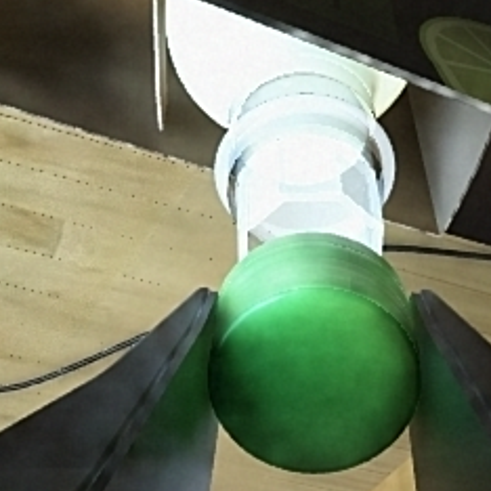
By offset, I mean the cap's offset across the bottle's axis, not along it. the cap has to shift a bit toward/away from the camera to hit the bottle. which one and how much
toward, 4.8 mm

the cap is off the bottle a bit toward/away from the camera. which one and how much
away, 4.8 mm

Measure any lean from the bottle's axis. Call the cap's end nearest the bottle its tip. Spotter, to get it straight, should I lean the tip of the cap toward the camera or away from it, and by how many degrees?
Toward the camera, 17°

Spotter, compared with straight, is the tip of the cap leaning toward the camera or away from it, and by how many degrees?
Away from the camera, 17°
